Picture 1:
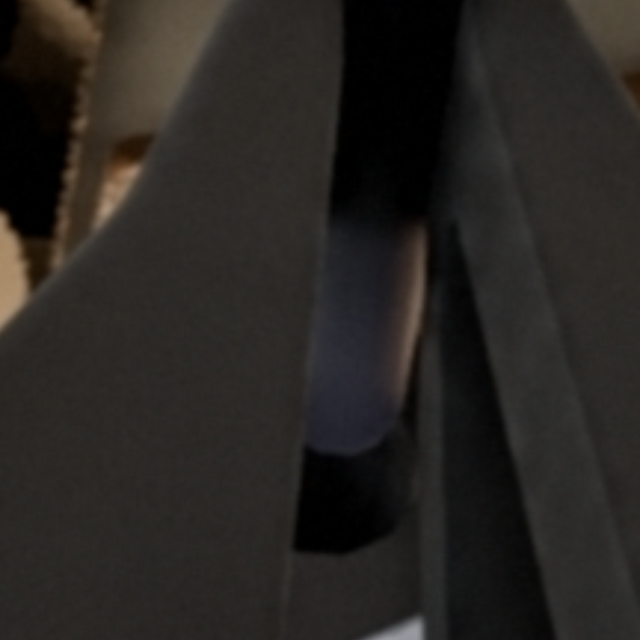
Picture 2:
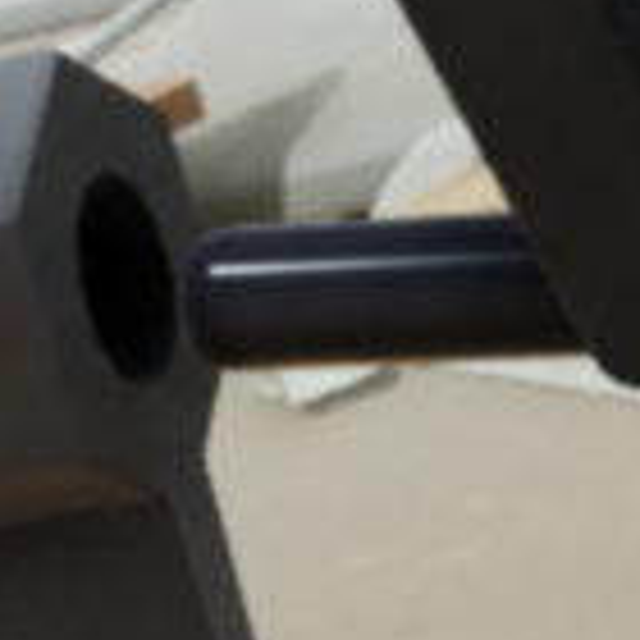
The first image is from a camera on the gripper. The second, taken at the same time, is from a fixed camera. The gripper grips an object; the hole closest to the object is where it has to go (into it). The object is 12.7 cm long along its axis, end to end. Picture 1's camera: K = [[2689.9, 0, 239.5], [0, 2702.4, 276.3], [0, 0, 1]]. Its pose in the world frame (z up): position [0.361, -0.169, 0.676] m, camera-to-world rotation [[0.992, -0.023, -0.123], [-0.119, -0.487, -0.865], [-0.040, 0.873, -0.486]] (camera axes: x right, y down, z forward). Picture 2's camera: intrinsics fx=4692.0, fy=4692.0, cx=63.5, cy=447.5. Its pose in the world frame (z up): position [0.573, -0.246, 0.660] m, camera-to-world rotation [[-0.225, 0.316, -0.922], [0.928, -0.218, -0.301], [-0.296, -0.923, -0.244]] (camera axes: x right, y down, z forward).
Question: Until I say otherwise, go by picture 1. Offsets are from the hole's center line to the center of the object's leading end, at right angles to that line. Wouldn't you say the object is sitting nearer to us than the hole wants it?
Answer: No

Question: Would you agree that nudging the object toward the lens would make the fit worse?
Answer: No

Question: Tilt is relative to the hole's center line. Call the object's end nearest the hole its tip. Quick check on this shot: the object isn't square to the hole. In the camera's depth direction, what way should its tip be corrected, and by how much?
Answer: Away from the camera, 8°

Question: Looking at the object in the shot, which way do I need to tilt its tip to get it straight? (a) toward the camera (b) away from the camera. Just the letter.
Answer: b
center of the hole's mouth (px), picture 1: [324, 467]
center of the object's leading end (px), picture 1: [336, 412]
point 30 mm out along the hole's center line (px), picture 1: [357, 210]
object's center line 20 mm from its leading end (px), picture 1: [366, 199]
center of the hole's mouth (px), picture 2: [127, 279]
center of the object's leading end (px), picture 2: [198, 301]
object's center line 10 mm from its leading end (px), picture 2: [381, 292]
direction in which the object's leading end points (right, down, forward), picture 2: [-0.91, 0.03, 0.41]
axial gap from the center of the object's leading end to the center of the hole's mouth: 3.7 mm
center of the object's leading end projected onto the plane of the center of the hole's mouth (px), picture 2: [134, 314]
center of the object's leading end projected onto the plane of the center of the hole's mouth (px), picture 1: [332, 440]

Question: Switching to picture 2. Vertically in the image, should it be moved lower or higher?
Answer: Higher

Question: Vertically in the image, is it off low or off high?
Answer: Low
